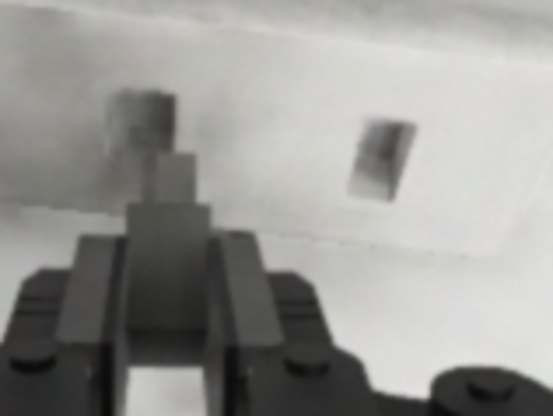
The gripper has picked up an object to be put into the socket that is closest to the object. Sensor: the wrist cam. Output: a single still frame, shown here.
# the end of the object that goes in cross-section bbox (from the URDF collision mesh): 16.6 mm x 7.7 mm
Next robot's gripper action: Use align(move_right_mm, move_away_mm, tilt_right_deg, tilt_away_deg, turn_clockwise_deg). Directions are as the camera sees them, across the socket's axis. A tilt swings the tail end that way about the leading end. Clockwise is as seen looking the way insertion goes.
align(-5.4, 0.2, -7, -11, 0)
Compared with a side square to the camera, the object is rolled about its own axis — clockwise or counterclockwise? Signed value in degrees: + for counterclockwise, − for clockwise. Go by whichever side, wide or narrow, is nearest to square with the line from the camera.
0
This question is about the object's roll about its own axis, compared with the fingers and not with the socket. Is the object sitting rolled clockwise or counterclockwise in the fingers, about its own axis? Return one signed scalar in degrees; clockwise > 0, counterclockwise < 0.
0
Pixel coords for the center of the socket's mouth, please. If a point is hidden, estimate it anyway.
(139, 132)
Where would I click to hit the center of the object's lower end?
(168, 175)
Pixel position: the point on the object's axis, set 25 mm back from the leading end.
(166, 337)
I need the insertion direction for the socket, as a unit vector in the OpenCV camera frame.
[0.13, -0.81, 0.57]
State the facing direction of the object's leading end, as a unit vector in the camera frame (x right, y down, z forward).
[0.02, -0.92, 0.40]
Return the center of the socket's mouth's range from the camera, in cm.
17.7 cm
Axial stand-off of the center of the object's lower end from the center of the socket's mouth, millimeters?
7 mm
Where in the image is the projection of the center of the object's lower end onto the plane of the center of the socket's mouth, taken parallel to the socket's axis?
(174, 137)
